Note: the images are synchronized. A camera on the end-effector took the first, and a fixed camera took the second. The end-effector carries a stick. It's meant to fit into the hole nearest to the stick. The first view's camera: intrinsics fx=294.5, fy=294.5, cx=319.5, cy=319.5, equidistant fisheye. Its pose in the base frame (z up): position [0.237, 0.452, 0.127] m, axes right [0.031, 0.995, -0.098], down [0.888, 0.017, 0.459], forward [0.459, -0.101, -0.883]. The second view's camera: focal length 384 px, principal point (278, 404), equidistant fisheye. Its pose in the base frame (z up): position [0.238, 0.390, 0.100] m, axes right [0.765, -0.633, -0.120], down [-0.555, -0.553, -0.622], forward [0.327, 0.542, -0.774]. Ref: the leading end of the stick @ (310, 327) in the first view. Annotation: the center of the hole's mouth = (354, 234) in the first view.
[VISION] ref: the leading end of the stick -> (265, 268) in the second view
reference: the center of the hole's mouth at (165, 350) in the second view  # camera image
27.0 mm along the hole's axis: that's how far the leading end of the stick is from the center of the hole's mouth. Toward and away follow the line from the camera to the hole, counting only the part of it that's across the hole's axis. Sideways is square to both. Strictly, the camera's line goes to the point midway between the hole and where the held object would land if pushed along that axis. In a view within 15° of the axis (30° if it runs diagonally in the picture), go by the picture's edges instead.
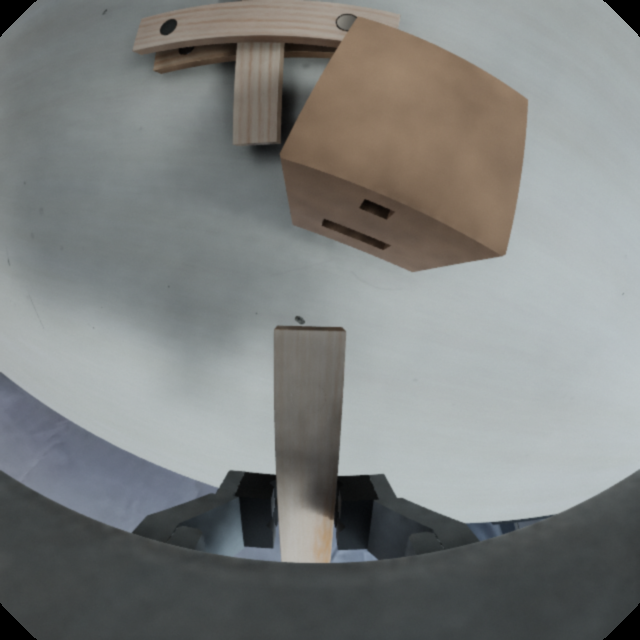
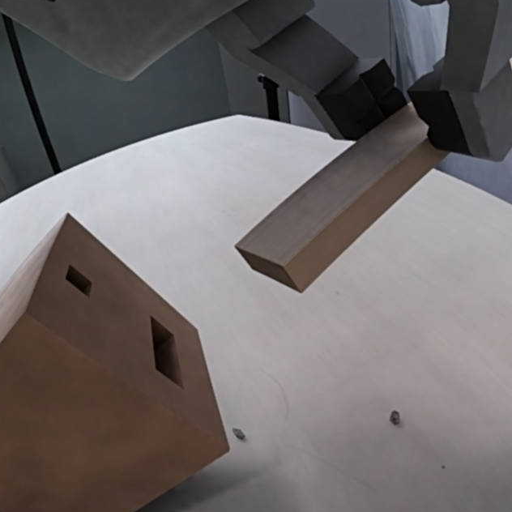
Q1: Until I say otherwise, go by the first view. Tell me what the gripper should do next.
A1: Tilt the stick's rear end 18.4° to the left and 2.7° toward the viewer, pivoting on its leading end. Move the stick 2.4 mm to the right and 3.2 mm away from the viewer. Then push it straight in.
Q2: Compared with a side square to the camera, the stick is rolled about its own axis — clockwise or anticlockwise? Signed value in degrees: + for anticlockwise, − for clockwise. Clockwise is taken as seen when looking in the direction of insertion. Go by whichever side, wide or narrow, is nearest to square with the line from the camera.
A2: -1.1
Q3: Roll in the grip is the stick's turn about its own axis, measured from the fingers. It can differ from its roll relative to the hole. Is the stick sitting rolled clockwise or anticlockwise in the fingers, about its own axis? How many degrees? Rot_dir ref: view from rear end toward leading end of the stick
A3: 1.3° clockwise
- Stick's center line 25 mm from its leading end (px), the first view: (307, 419)
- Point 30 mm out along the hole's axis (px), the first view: (315, 340)
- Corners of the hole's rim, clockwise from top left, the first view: (322, 218), (391, 245), (383, 250), (321, 225)
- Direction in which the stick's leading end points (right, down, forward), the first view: [0.04, -0.99, -0.11]
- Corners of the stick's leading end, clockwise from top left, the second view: (233, 245), (282, 266), (301, 294), (252, 269)
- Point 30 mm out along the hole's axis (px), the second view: (281, 263)
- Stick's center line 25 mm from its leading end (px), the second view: (351, 189)
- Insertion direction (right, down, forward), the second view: [-0.82, 0.54, 0.22]
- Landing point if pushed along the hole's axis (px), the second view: (157, 350)
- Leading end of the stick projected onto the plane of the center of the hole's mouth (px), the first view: (347, 228)
